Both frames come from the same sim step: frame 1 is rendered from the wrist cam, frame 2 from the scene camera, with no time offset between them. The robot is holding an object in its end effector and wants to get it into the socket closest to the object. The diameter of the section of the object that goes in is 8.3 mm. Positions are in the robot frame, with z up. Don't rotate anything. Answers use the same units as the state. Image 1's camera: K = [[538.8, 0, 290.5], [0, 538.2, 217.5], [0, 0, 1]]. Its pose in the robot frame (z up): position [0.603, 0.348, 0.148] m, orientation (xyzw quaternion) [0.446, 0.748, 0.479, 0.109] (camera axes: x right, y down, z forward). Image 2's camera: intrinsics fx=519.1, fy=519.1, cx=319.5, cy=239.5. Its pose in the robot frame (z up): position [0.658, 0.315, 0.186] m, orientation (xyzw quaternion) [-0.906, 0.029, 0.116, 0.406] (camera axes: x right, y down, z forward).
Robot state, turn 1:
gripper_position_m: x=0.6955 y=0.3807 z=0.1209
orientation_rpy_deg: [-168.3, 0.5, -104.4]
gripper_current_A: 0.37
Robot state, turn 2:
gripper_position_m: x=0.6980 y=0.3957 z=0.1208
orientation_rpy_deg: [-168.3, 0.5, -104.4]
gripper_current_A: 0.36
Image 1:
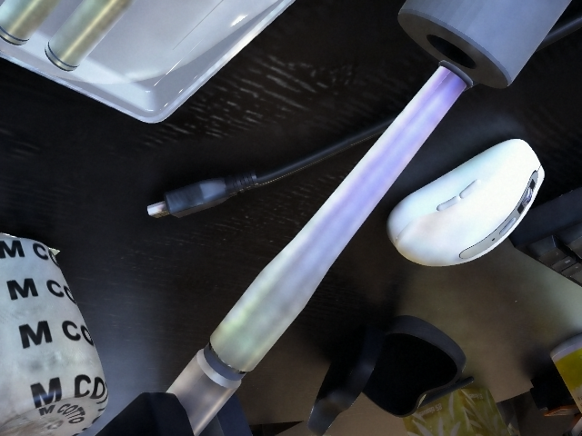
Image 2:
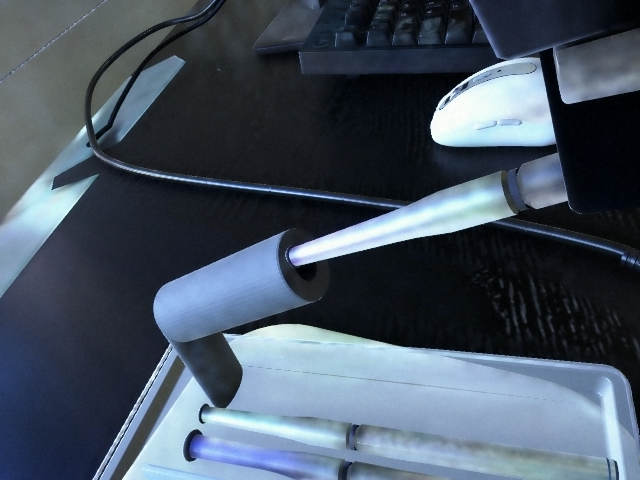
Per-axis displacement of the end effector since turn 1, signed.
x=0.0025 y=0.0150 z=-0.0001
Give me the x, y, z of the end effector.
x=0.6980 y=0.3957 z=0.1208
